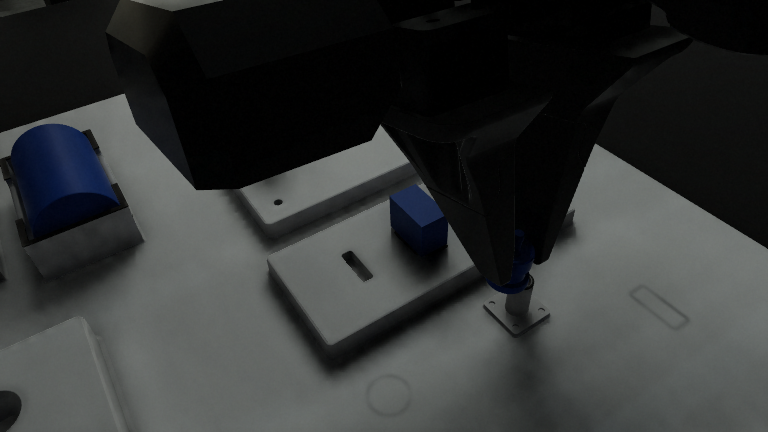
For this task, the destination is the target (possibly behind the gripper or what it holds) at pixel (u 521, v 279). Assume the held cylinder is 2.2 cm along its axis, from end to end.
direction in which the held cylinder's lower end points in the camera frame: [-0.04, 0.71, 0.70]
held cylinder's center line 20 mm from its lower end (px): (518, 237)
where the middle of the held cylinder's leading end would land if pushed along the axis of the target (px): (505, 283)
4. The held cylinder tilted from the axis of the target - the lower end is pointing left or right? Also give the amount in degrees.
left, 5°
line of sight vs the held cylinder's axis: 41°
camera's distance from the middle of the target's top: 20.4 cm
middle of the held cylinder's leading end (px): (506, 278)
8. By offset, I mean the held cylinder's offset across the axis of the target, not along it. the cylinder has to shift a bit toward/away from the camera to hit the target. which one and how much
away, 2.9 mm
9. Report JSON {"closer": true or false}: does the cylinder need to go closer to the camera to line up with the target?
{"closer": false}
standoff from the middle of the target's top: 2.6 mm
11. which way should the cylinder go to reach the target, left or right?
right
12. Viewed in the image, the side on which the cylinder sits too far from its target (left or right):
Left
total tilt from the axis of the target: 5°
